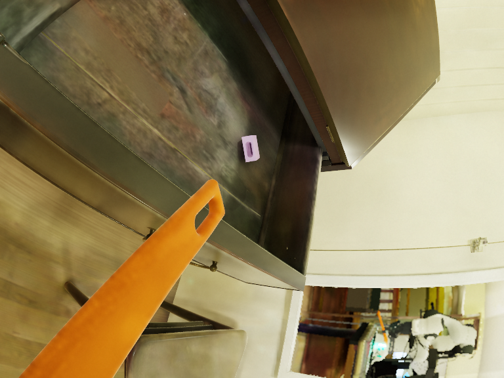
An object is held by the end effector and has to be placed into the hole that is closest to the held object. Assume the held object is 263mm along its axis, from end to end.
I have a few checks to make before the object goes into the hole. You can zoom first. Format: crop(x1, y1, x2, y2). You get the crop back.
crop(140, 120, 310, 290)
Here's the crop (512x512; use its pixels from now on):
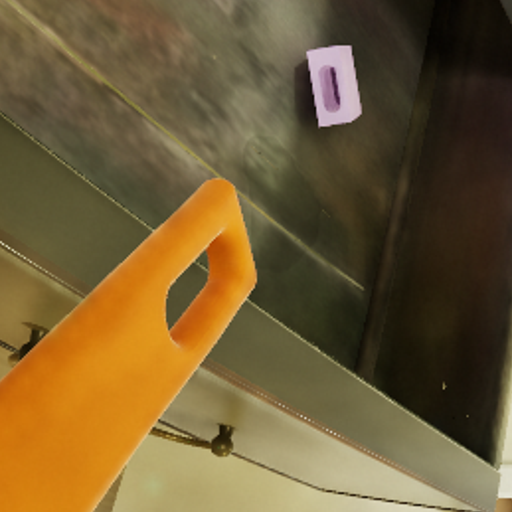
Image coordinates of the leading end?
(233, 231)
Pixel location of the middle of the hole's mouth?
(329, 88)
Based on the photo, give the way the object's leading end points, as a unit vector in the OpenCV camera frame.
[0.20, -0.36, 0.91]
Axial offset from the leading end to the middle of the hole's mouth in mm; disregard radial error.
Unclear when looking along the axis: about 193 to 230 mm. A look from the side would settle it.
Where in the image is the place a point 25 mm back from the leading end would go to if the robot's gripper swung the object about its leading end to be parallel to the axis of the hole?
(189, 272)
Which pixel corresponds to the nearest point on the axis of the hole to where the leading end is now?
(156, 155)
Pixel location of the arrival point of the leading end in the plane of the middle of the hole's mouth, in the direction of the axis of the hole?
(359, 118)
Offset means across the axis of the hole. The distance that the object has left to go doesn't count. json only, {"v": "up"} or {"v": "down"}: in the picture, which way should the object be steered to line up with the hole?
{"v": "up"}
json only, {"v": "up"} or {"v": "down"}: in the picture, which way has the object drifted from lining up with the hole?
{"v": "down"}
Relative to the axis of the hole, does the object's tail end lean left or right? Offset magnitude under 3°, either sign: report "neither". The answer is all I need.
Left
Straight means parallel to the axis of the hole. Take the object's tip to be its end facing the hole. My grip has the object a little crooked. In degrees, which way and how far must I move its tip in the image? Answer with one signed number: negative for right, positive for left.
4°
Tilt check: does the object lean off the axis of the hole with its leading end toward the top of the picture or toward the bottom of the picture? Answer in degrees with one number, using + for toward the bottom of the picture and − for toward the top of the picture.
-10
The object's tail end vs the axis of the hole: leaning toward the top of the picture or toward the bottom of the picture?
Down
